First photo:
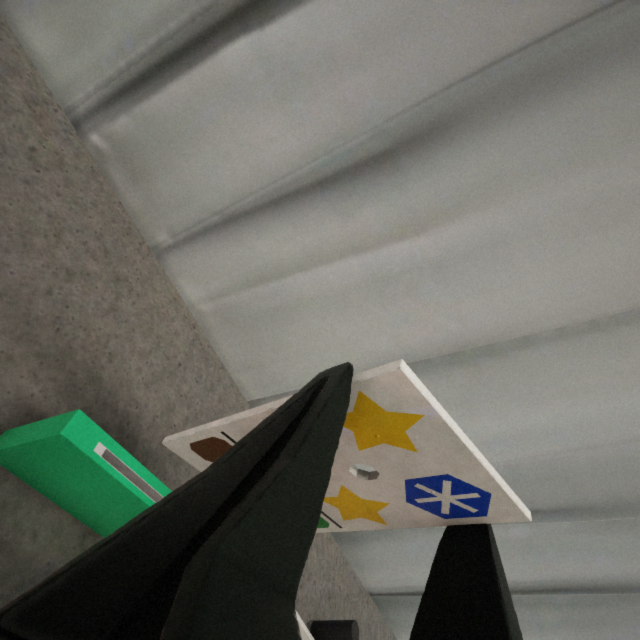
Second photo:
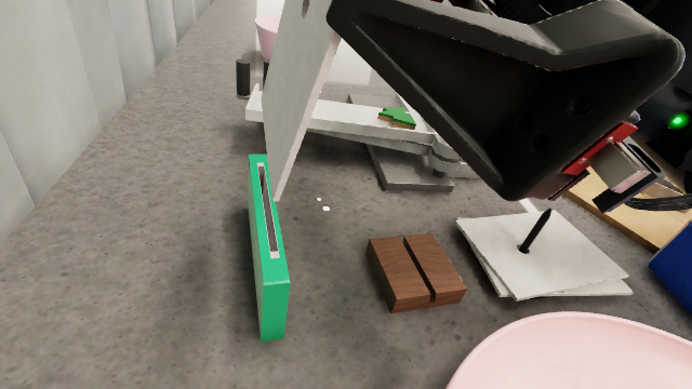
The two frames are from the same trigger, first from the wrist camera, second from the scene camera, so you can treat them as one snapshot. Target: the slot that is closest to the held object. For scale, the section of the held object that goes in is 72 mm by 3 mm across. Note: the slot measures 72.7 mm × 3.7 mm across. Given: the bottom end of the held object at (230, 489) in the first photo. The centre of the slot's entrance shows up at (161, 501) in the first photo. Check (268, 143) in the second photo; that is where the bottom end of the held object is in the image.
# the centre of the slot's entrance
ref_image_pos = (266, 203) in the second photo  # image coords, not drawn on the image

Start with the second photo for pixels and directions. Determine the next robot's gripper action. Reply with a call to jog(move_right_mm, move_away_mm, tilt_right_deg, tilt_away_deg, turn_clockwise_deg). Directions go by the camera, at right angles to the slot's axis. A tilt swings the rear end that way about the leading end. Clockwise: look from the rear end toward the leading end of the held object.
jog(0.3, 0.0, -10, 12, 0)
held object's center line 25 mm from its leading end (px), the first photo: (272, 482)
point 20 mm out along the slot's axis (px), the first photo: (196, 495)
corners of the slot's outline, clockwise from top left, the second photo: (257, 166), (264, 166), (278, 251), (270, 251)
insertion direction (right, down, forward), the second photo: [-0.17, 0.78, 0.60]
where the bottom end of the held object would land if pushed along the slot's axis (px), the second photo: (266, 203)
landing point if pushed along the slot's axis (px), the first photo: (161, 500)
